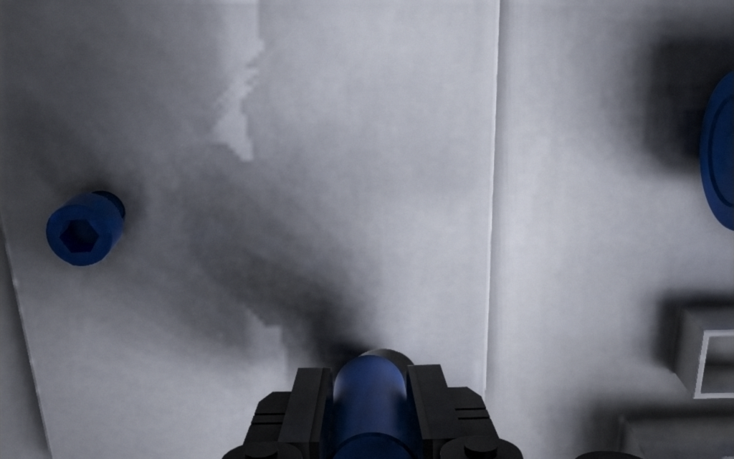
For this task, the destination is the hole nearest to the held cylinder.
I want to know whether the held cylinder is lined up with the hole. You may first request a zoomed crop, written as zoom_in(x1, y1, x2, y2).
zoom_in(280, 279, 460, 459)
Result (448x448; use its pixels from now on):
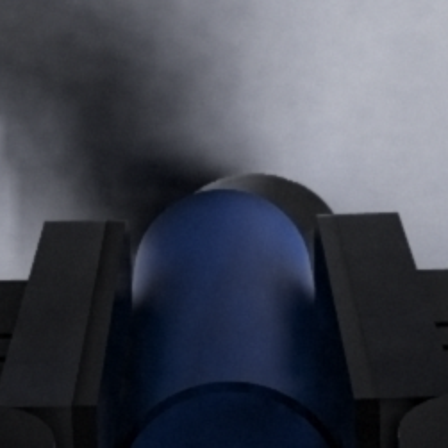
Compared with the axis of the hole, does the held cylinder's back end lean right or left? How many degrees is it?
1° right
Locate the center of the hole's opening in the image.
(253, 253)
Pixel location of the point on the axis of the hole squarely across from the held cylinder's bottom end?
(254, 271)
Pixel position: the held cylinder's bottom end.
(222, 273)
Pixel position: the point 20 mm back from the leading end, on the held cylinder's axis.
(224, 349)
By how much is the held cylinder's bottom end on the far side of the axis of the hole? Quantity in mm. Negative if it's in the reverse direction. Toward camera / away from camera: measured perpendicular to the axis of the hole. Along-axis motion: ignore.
0.1
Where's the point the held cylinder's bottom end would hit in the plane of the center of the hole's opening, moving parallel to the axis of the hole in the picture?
(222, 255)
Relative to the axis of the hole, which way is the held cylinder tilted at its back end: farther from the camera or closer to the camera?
Closer
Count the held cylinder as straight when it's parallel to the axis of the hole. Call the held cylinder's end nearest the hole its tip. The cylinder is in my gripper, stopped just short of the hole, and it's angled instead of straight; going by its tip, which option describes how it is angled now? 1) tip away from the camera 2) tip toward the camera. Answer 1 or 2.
1
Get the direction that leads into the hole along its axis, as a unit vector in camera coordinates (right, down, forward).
[0.00, -0.36, 0.93]
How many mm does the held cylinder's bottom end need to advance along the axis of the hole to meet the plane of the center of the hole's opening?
3.0 mm
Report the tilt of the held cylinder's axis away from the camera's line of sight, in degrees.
18
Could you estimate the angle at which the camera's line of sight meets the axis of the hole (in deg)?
32
